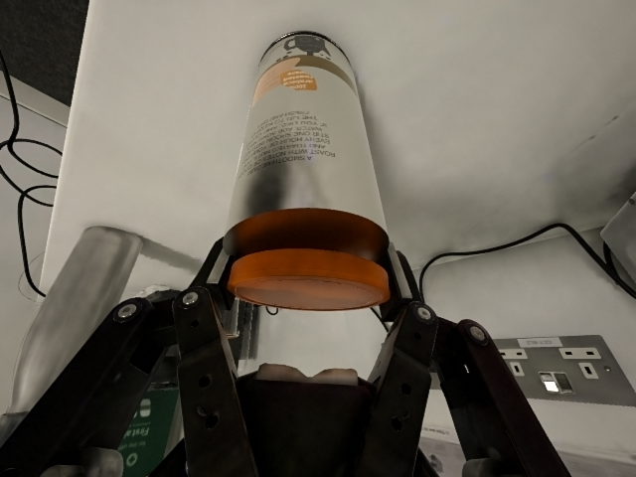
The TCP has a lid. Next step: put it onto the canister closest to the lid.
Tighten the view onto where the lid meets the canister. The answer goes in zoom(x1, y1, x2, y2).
zoom(120, 70, 480, 430)
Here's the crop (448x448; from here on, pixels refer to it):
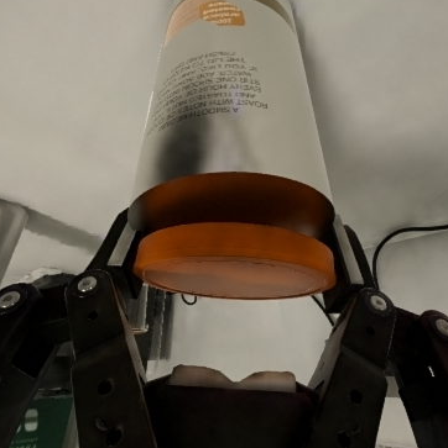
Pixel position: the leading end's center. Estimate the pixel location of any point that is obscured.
[236, 260]
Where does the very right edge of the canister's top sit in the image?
[330, 228]
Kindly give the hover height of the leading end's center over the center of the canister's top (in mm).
7.0 mm
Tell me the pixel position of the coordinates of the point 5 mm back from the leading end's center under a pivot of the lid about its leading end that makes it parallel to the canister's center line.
[236, 272]
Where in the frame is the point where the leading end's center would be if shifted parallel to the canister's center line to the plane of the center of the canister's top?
[236, 244]
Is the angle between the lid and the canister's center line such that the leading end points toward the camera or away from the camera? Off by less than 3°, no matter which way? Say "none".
none
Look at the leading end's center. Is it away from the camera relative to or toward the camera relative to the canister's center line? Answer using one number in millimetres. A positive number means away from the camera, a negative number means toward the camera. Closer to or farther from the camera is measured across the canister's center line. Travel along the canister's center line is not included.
16.2
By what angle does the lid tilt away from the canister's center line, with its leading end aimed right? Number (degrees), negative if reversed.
4
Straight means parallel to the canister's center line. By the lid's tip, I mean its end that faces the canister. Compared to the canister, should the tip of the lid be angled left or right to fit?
Left.
